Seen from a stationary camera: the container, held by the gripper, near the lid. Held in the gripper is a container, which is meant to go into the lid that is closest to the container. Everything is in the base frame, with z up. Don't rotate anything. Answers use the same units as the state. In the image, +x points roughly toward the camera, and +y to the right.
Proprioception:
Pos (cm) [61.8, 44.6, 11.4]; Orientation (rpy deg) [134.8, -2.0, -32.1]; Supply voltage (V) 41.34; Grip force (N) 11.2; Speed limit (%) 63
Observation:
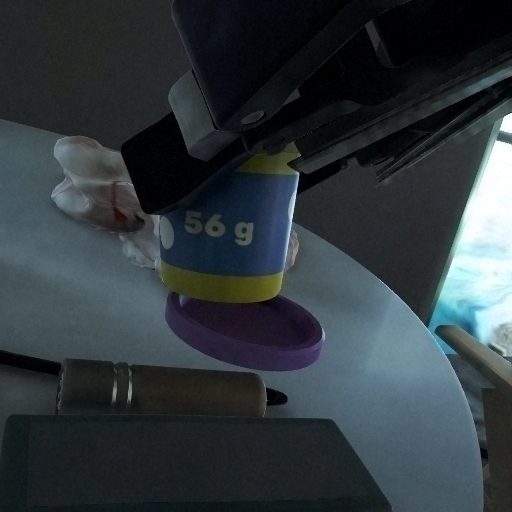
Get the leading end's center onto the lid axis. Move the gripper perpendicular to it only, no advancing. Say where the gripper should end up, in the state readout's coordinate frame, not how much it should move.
[62.2, 45.6, 11.4]
